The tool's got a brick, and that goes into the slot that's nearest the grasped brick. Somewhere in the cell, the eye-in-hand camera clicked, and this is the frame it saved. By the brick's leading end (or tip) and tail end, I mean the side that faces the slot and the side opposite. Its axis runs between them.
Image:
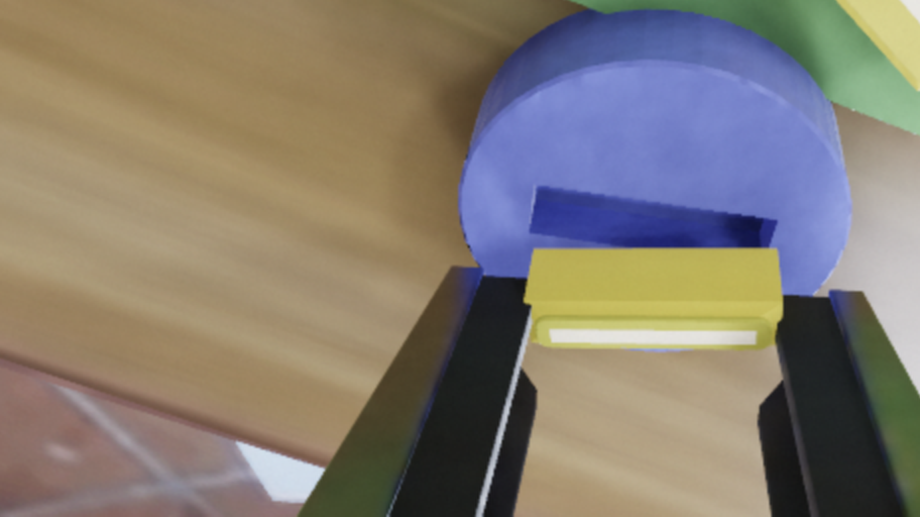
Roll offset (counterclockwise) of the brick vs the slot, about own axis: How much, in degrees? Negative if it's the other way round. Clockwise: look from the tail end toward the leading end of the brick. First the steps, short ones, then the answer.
Across its leading end, its midline runs from [536, 269] to [776, 270]
Matched to the slot, that would run from [536, 252] to [773, 287]
So it's rolled about 12° counterclockwise
So: 12
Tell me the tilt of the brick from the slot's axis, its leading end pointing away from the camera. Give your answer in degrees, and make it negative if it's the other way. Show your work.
If it were straight, the brick would be seen about 46° from end-on
It's seen about 45° from end-on
Its tail end leans 46 - 45 = 1° closer to the camera, so its leading end points farther from the camera
So: 1
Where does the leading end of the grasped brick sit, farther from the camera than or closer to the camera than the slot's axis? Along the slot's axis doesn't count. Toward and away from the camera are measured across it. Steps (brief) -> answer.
Leading end at [654, 270], slot at [650, 226]
Gap along the axis ≈ 6.1 mm
Pushed straight in, it lands at [656, 238]
Its miss has a component of 11.6 px farther from the camera
Scale that way ≈ 5.27 px/mm
Offset = 11.6 / 5.27 = 2.2 mm
So: Farther
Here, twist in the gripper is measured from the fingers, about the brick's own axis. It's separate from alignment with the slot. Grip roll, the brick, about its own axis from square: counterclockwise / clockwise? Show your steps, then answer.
Across its leading end, its midline runs from [536, 269] to [776, 270]
Square in the fingers, that would run from [536, 262] to [775, 277]
So it's rolled about 5° counterclockwise
So: Counterclockwise
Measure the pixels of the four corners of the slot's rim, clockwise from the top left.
[534, 184], [778, 220], [762, 266], [528, 232]
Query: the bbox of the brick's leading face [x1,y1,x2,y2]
[533, 248, 777, 291]
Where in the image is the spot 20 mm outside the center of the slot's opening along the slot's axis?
[645, 339]
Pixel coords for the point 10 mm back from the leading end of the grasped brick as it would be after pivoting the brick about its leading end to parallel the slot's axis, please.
[652, 327]
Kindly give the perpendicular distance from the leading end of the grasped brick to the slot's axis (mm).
2.3 mm
